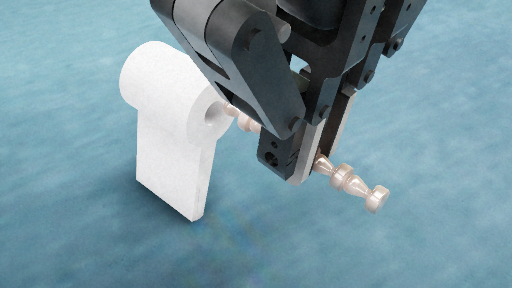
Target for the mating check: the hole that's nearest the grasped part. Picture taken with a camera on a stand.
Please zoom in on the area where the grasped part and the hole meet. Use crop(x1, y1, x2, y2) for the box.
crop(180, 40, 280, 140)
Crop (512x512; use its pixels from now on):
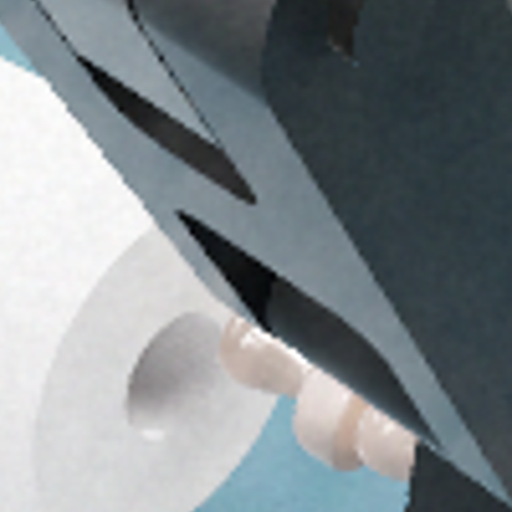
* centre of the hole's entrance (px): (175, 375)
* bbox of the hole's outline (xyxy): [125, 311, 223, 438]
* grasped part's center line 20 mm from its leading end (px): (411, 441)
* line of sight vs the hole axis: 56°
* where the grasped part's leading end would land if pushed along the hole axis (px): (227, 325)
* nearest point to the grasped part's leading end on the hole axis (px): (185, 381)
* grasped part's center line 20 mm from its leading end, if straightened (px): (412, 430)

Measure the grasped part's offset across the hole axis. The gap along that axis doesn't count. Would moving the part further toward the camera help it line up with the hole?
Yes

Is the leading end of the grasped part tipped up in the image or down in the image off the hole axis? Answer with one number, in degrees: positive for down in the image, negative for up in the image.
-2

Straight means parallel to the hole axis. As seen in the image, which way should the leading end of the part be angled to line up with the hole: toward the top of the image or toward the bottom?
bottom
